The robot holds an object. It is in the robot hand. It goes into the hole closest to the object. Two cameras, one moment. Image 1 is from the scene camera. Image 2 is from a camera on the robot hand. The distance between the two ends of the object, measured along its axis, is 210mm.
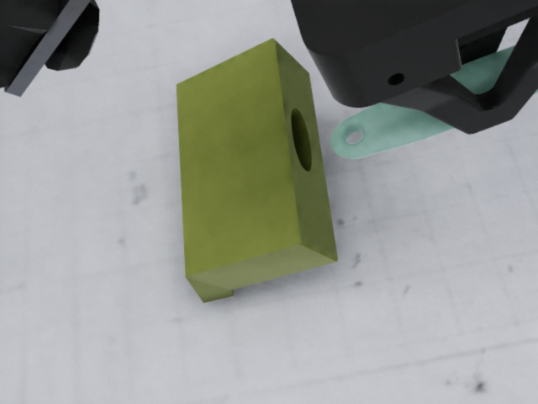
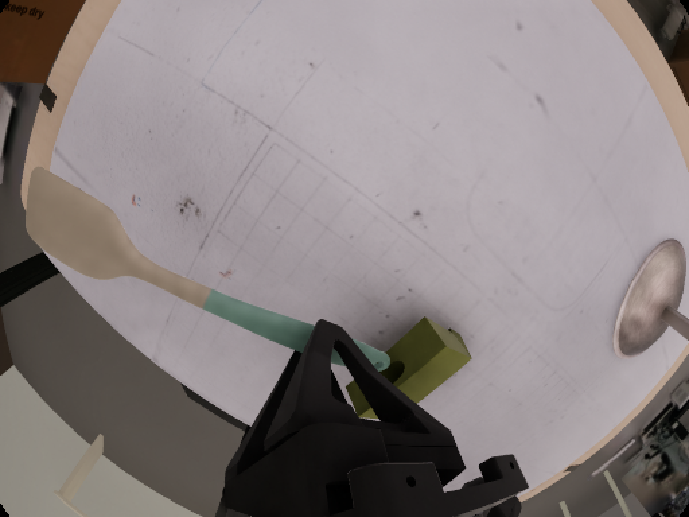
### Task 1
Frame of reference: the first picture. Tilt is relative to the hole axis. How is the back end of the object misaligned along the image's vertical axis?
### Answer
Tilted up
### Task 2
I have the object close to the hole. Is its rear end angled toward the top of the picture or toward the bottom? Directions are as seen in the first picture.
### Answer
Top
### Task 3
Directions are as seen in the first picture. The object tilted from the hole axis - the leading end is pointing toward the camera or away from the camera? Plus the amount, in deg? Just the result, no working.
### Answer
Toward, 12°
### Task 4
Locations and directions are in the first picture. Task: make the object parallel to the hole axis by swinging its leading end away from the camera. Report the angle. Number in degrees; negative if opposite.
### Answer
12
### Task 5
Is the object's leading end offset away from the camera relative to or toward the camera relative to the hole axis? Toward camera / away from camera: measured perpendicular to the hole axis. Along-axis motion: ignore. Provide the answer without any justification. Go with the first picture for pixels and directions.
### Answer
Toward
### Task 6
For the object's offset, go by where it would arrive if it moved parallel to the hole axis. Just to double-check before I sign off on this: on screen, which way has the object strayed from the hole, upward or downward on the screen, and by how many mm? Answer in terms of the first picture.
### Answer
Downward, 6 mm
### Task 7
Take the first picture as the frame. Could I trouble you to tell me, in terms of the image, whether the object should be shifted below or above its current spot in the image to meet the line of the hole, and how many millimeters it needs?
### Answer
Above, 6 mm
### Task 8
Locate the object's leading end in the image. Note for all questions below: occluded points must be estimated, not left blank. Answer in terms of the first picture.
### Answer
(331, 146)
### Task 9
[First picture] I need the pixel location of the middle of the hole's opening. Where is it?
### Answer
(301, 139)
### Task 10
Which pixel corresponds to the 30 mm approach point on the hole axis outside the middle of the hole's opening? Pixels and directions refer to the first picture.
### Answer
(386, 106)
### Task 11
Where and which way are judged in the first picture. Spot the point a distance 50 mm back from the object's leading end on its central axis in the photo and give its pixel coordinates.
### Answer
(487, 84)
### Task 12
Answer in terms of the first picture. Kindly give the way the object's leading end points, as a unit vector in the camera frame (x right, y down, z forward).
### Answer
[-0.90, 0.35, 0.26]
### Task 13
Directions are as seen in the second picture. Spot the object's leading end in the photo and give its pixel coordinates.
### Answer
(387, 365)
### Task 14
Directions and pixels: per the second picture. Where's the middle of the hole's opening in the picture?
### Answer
(390, 374)
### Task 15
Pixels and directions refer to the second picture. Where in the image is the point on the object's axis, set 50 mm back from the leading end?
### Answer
(314, 341)
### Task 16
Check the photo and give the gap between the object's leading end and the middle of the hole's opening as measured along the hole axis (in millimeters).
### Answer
10 mm
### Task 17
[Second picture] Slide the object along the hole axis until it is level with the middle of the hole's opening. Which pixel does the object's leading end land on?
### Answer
(397, 367)
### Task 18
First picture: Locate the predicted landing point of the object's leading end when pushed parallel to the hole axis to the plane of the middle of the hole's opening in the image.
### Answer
(304, 156)
